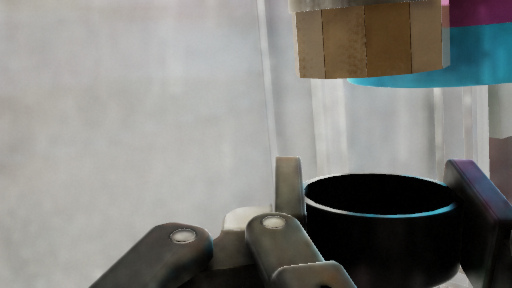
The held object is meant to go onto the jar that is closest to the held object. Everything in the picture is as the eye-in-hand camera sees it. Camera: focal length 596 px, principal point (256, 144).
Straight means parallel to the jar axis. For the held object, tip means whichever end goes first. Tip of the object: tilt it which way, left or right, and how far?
4° to the left

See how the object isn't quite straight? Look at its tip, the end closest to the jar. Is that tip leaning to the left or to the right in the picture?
Right

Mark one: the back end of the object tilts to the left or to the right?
left
